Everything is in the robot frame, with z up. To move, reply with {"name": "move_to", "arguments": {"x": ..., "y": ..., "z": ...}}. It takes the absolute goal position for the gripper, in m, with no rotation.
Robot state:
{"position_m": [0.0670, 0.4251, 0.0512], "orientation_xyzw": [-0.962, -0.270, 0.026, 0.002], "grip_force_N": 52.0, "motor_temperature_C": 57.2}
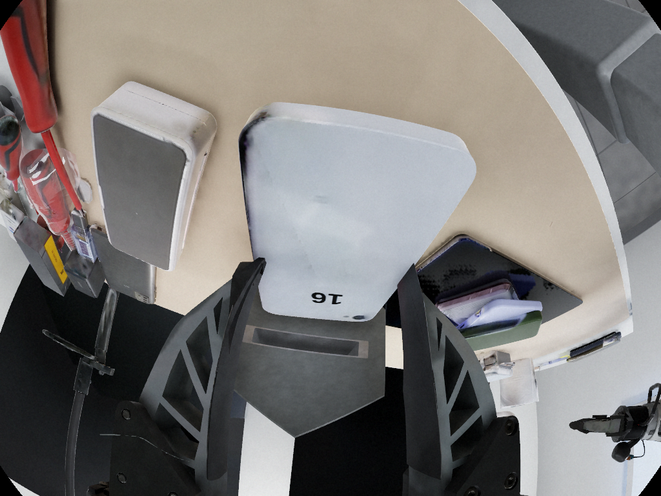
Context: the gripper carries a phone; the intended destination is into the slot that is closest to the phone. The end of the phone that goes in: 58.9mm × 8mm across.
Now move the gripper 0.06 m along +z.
{"name": "move_to", "arguments": {"x": 0.0670, "y": 0.4251, "z": 0.1112}}
